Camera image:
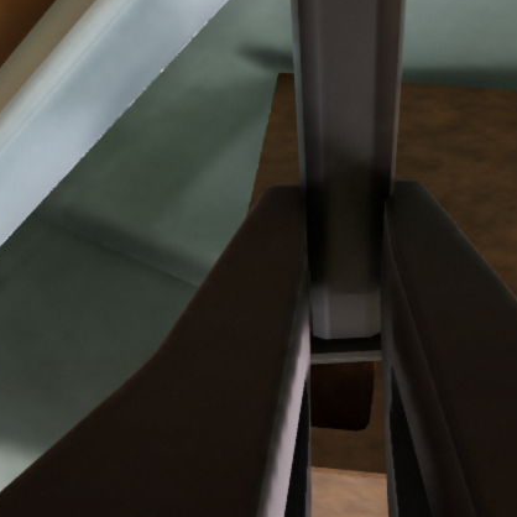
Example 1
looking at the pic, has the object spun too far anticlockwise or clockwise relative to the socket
anticlockwise
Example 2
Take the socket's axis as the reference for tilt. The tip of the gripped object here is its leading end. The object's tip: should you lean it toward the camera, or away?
toward
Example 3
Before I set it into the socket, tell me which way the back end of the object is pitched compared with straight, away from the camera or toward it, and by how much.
Toward the camera by 15.7°
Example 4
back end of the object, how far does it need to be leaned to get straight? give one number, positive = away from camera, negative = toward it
+15.7°
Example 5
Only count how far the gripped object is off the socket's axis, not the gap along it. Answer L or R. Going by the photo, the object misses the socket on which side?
R
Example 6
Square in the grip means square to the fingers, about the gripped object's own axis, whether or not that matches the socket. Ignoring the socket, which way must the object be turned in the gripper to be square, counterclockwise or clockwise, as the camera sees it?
It must be turned clockwise in the gripper.
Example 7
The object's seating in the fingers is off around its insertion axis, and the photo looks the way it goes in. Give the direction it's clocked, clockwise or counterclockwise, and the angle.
counterclockwise, 2.1°
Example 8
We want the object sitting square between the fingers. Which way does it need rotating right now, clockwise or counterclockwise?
It needs rotating clockwise, by 2.1°.
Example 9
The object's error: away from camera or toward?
Toward the camera.
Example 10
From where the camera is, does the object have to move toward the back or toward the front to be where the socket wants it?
back
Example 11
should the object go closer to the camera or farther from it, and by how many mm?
farther from the camera, 3.5 mm
